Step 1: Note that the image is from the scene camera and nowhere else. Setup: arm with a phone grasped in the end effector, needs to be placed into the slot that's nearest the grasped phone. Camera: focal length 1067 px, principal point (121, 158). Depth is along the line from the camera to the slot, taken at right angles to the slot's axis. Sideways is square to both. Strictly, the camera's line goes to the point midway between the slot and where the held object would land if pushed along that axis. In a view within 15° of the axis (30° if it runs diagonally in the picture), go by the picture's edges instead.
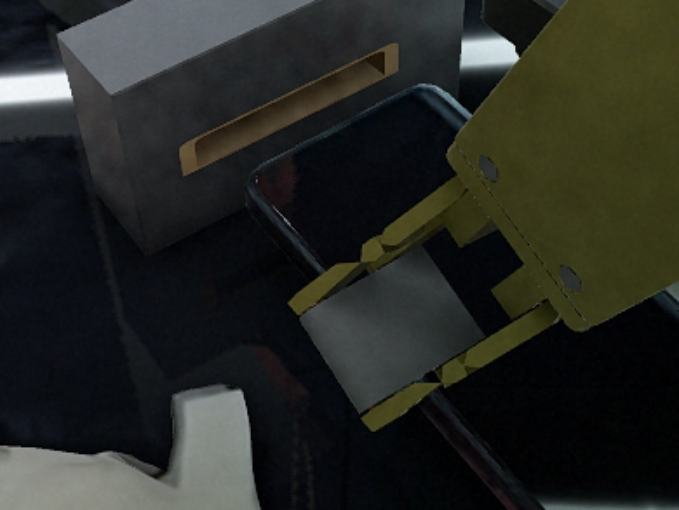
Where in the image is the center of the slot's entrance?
(292, 107)
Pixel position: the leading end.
(332, 135)
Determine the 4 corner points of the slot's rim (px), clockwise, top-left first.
(193, 141), (384, 48), (384, 75), (197, 167)
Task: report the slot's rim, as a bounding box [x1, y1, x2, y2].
[193, 48, 384, 167]
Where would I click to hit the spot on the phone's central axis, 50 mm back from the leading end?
(431, 234)
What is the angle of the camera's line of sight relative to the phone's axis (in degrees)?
57 deg
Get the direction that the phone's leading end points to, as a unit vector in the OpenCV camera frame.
[-0.47, -0.61, 0.64]
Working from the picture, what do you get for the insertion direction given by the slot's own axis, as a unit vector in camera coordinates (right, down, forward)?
[-0.46, -0.54, 0.70]
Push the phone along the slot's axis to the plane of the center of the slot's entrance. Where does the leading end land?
(297, 104)
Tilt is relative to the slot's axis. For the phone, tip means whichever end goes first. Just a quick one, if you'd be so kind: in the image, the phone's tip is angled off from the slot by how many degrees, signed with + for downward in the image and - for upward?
-3°
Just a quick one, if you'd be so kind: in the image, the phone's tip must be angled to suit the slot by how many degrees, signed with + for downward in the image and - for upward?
+3°
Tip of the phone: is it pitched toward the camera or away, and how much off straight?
Toward, 4°
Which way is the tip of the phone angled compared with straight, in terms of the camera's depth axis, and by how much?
Toward the camera, 4°
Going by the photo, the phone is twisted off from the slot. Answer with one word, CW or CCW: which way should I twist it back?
CW
